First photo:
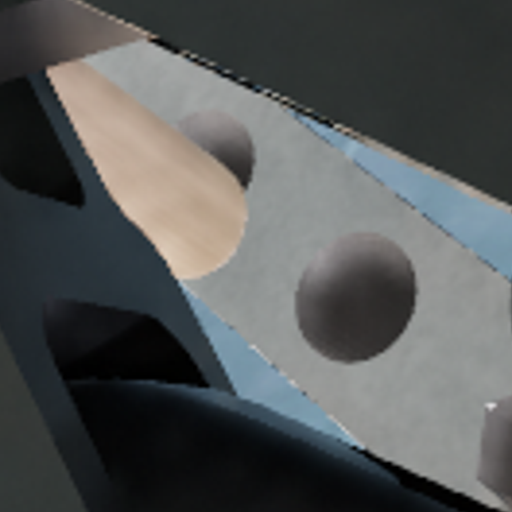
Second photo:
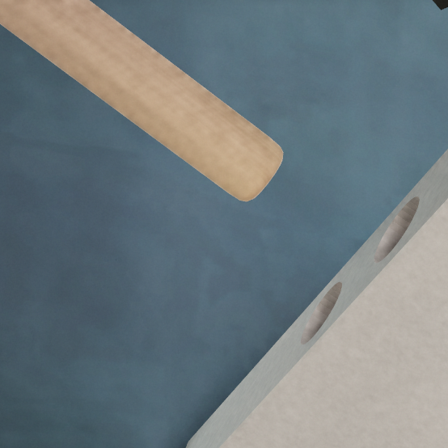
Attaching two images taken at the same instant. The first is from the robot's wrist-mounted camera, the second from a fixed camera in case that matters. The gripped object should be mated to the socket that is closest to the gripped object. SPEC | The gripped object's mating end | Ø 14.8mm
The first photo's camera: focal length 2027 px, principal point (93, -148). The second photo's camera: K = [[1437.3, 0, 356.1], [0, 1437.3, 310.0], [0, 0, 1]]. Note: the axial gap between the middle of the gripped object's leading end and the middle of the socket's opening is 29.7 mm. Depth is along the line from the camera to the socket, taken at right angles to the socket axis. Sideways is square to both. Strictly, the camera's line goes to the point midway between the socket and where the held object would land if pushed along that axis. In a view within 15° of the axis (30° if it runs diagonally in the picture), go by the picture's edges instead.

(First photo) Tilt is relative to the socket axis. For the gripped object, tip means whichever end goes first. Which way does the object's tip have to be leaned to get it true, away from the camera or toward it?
Toward

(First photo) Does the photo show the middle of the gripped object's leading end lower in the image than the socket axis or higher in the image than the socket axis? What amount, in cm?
Lower, 0.32 cm

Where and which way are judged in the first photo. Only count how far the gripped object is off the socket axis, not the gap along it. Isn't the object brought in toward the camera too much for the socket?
No

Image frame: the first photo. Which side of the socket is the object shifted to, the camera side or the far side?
The far side, 5.2 mm.

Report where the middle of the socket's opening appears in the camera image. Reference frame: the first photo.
(355, 296)

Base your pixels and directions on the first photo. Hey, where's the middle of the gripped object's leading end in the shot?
(198, 224)

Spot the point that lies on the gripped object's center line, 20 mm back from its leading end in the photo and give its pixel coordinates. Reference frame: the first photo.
(119, 170)

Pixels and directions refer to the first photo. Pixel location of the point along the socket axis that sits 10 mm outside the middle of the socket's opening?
(319, 272)

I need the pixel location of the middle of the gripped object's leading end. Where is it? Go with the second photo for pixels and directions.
(267, 178)

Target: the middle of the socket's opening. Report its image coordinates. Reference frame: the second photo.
(396, 229)

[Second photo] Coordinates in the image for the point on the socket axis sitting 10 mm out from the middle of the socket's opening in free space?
(358, 204)

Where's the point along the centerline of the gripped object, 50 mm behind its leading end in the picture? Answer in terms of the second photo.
(72, 33)

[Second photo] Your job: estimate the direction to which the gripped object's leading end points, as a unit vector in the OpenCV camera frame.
[0.78, 0.57, 0.25]

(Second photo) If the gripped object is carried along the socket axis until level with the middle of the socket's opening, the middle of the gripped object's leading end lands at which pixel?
(381, 253)

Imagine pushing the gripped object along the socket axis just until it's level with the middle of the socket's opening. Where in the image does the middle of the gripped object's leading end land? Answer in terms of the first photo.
(312, 298)
